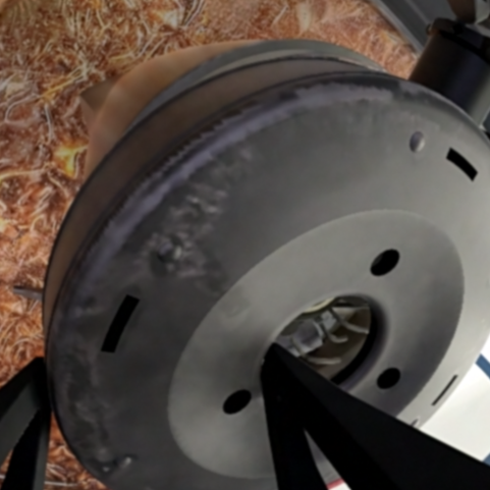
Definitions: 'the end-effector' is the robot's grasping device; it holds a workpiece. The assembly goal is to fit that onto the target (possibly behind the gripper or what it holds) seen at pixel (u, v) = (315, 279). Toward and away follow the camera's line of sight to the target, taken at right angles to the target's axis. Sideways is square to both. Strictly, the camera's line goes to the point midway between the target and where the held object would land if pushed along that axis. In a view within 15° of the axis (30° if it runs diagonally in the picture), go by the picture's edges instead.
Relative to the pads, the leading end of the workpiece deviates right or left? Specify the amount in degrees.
9 degrees left
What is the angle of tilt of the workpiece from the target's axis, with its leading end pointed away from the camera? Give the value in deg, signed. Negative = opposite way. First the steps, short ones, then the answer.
Leading end at (291, 311)
30 mm back along its center line: (337, 373)
If it were straight, that would be at (337, 374)
The difference has a component of 1.2 px closer to the camera
At about 1.97 px/mm, that's 1.2 / 1.97 = 0.6 mm
Its rear end leans asin(0.6 / 30) = 1° that way, so its leading end points farther from the camera
=> +1
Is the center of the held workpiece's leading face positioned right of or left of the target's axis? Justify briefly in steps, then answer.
Leading end at (291, 311), target at (315, 279)
Gap along the axis ≈ 7.1 mm
Pushed straight on, it lands at (282, 299)
Its miss has a component of 37.7 px left
Scale that way ≈ 2.99 px/mm
Offset = 37.7 / 2.99 = 12.6 mm
=> Left
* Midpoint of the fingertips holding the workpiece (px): (155, 369)
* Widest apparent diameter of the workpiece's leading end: 459 px
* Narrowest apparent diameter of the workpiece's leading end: 360 px
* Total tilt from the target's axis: 1 degree
